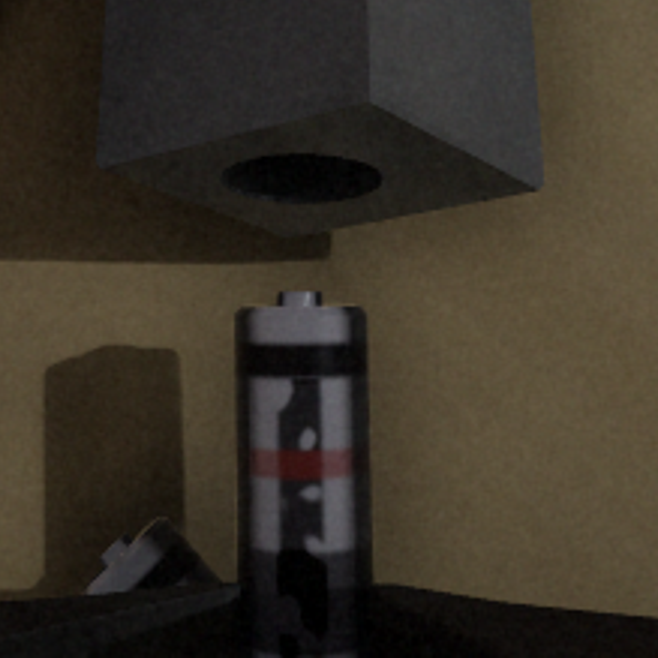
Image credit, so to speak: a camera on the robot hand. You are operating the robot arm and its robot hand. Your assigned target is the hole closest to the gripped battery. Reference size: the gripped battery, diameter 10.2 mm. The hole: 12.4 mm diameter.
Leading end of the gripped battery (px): x=299, y=291
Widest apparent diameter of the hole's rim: 162 px
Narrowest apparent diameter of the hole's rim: 49 px
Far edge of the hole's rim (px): x=301, y=203
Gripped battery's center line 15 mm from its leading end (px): x=303, y=495
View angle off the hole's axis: 72°
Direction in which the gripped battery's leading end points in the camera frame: [-0.01, -0.99, 0.16]
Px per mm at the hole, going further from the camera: 4.0
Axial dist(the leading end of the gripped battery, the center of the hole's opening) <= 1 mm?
No
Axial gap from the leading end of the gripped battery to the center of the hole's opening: 7.9 mm
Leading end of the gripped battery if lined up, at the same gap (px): x=301, y=281
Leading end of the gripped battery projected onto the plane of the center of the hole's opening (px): x=299, y=193
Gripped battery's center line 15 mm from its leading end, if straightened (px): x=300, y=497
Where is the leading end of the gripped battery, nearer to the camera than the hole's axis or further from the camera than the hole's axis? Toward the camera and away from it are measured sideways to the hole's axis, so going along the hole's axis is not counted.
Further
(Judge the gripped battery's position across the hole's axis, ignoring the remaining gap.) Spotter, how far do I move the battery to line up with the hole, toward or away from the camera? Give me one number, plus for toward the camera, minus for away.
+3.4 mm
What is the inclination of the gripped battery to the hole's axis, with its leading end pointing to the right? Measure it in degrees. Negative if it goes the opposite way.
-1
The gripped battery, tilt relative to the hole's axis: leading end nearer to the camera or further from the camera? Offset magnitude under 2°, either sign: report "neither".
Nearer
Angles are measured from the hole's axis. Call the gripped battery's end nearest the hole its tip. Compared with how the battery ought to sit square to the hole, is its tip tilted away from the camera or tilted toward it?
Toward it
